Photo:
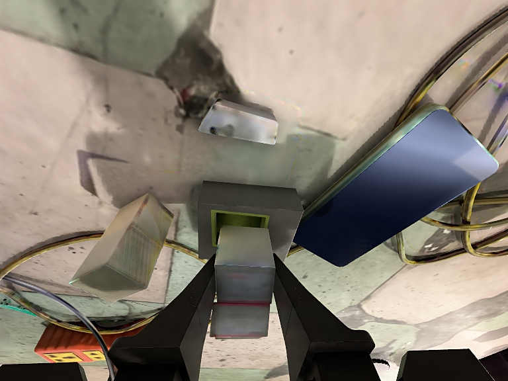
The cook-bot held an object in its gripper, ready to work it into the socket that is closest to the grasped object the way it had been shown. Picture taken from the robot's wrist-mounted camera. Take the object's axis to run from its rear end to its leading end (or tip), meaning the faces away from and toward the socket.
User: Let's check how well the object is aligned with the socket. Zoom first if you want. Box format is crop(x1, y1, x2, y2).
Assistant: crop(190, 200, 320, 330)
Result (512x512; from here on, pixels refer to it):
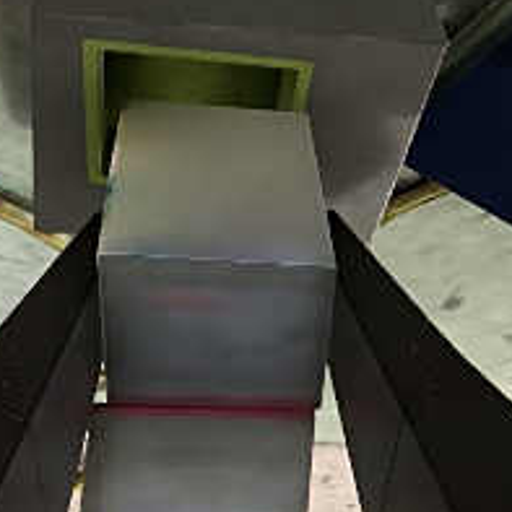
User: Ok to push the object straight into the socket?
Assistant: No. Tilt the object's rear end 12 deg away from the camera, pivoting on its leading end. Twist it 3 deg clockwise, as seen from its rear end. Move the object 4 mm left and 3 mm towards the camera. Then slide it straight in.
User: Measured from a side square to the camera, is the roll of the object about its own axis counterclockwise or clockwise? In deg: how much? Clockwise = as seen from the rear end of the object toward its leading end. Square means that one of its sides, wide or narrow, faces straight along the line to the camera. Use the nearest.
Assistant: 3 deg clockwise
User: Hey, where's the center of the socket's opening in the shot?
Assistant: (193, 122)
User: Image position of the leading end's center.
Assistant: (214, 171)
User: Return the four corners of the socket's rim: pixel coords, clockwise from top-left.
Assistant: (96, 50), (306, 64), (276, 184), (90, 176)
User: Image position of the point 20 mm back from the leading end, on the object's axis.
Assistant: (214, 239)
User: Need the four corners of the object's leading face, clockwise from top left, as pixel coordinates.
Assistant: (123, 98), (313, 106), (296, 237), (121, 231)
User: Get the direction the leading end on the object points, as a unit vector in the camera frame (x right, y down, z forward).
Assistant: [-0.04, -0.41, 0.91]
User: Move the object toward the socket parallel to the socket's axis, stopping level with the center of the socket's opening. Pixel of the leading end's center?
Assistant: (213, 130)
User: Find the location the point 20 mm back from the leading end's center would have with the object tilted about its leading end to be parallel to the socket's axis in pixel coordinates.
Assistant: (216, 254)
